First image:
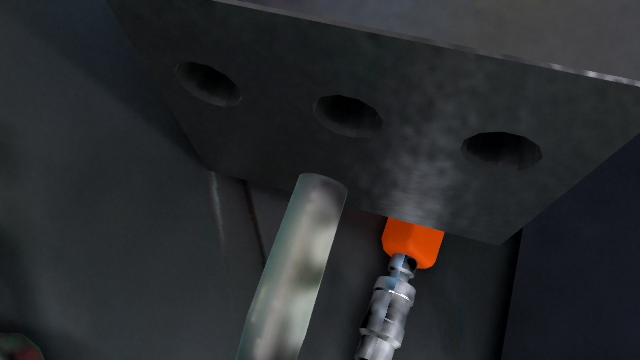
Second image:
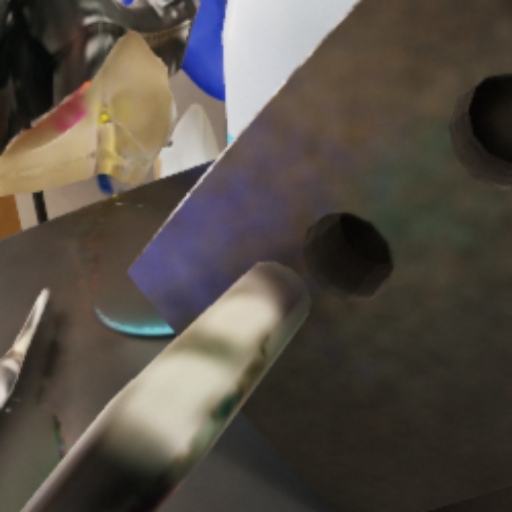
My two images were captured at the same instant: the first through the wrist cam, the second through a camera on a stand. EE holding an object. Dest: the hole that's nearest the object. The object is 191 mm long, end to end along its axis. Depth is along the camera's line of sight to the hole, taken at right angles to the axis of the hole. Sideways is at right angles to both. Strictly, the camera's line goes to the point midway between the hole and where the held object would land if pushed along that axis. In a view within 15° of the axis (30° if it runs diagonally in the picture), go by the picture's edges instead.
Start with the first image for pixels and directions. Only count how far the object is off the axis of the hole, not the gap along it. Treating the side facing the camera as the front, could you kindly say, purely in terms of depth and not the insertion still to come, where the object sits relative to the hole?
In front of it
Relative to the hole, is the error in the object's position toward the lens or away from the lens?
Toward the lens
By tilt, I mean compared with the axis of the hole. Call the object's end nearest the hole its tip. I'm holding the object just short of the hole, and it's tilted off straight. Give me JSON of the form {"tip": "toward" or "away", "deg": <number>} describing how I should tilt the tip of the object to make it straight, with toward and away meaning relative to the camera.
{"tip": "away", "deg": 5}
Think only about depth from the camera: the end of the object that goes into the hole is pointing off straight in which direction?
Toward the camera
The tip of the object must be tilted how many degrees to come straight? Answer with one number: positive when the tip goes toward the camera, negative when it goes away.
-5°
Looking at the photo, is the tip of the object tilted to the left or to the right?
To the right.
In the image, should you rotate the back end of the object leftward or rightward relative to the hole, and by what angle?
Rightward, 2°
